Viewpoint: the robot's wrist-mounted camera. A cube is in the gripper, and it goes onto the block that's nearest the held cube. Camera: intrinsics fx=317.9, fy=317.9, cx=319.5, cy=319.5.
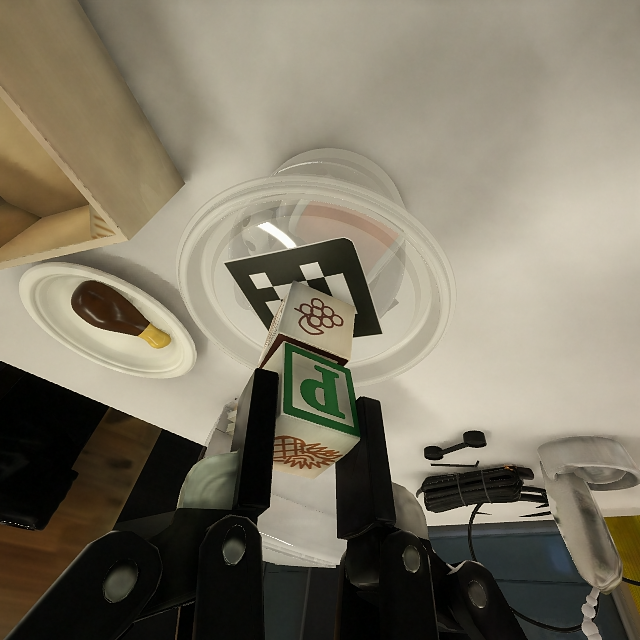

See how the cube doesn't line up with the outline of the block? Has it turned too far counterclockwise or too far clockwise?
clockwise

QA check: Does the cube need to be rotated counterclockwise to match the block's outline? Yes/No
Yes

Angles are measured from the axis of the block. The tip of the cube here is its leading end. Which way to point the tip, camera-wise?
Toward the camera.

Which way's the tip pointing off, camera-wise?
Away from the camera.

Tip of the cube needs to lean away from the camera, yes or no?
No

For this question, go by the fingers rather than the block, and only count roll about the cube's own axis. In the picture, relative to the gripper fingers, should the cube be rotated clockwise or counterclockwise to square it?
It should be rotated counterclockwise.

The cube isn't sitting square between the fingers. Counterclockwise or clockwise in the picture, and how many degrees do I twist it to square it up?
Counterclockwise, 9°

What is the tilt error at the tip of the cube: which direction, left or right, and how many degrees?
Left, 10°

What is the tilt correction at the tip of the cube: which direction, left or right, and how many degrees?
Right, 10°

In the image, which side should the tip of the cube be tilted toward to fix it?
Right
